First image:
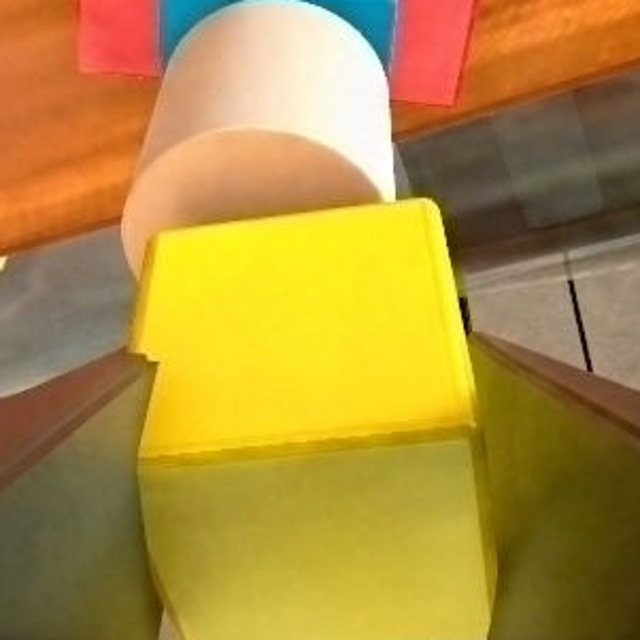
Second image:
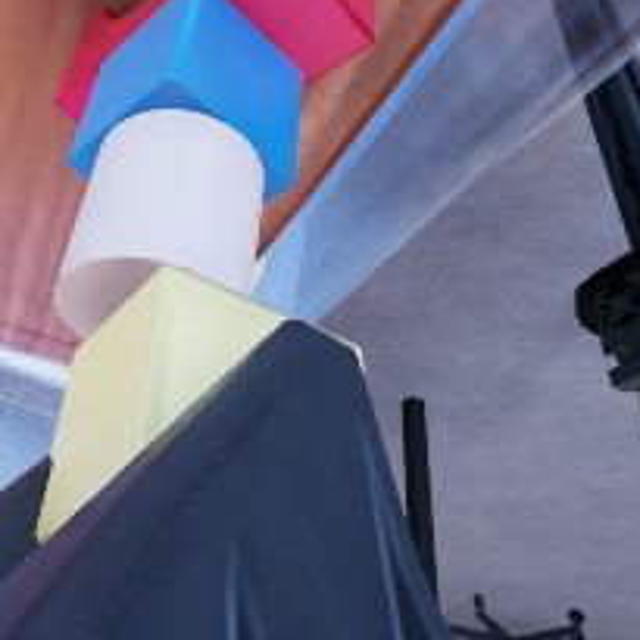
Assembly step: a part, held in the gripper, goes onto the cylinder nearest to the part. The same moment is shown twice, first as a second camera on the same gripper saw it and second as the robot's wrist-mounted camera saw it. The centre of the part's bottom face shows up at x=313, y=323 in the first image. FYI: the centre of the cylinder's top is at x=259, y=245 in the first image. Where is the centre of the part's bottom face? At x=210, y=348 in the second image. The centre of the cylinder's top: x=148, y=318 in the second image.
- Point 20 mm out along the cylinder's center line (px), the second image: x=120, y=447
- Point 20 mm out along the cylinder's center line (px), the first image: x=242, y=387
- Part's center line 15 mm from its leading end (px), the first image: x=314, y=438

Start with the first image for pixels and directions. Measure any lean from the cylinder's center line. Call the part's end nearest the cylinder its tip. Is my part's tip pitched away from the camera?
No.
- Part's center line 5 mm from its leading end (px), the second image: x=207, y=379

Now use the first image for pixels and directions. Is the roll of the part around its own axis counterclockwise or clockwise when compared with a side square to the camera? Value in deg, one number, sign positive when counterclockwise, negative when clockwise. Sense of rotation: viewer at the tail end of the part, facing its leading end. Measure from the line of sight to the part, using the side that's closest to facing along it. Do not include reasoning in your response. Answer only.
9.0
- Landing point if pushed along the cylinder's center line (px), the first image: x=314, y=302
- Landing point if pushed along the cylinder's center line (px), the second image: x=213, y=328

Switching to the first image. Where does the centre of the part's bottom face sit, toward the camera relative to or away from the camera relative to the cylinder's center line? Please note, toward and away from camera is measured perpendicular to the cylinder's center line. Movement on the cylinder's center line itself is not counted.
Away

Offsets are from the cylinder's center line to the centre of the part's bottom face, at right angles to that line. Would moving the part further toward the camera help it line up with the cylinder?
Yes
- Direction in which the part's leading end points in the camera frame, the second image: [0.13, -0.79, 0.60]

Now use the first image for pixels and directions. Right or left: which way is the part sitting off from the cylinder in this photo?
right

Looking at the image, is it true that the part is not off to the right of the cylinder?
No

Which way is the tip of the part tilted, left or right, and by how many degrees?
Left, 2.1 degrees

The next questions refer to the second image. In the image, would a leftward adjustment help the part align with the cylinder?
Yes
